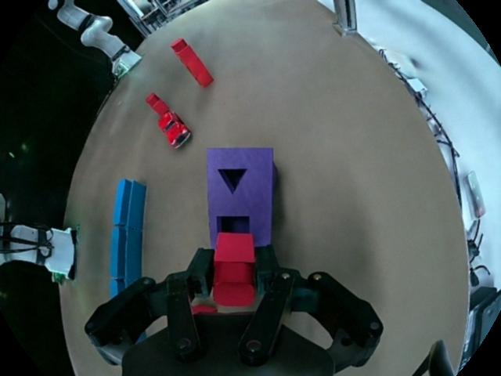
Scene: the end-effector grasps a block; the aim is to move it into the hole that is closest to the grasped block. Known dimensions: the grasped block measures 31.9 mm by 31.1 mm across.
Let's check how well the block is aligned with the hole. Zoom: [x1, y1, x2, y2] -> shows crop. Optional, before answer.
[200, 180, 330, 310]
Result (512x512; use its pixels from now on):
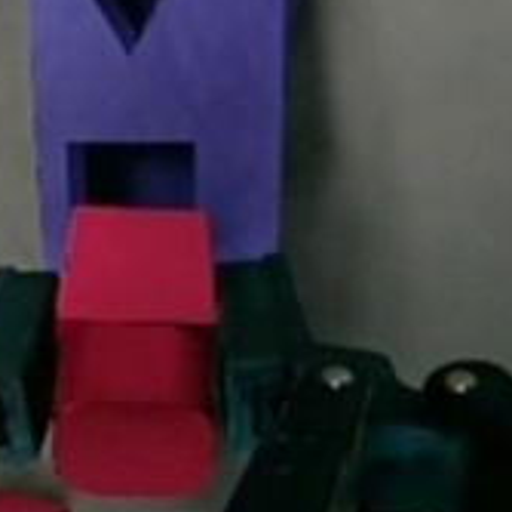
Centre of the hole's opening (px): (132, 204)
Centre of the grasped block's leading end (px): (139, 262)
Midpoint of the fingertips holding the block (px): (140, 300)
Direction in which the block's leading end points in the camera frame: [-0.04, -0.35, 0.94]
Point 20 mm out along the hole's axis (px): (127, 237)
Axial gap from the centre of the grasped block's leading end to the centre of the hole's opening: 14.8 mm
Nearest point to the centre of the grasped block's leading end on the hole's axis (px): (129, 228)
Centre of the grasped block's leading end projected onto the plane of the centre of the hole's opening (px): (142, 237)
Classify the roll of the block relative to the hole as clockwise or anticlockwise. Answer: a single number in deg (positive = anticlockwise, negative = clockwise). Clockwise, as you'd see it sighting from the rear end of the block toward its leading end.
-3
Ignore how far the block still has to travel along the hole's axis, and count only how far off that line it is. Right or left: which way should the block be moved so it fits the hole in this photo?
left
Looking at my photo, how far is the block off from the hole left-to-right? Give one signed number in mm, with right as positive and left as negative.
+3.5 mm
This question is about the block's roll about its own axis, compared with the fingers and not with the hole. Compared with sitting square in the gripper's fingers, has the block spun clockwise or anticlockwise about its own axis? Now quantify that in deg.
Clockwise, 7 degrees
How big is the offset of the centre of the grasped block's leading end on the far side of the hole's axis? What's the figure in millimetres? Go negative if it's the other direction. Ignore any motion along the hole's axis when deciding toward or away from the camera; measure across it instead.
8.8
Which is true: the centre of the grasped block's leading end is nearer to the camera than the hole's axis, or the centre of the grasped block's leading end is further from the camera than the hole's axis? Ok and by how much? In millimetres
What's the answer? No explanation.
Further, 8.8 mm
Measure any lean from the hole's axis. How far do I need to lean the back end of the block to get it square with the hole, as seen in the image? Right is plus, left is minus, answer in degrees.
-2°
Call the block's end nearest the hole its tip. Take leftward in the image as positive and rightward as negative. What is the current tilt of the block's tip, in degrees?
2°
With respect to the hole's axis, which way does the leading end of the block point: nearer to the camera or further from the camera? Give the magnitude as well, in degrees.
Nearer, 11 degrees
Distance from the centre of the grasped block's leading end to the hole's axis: 9.5 mm
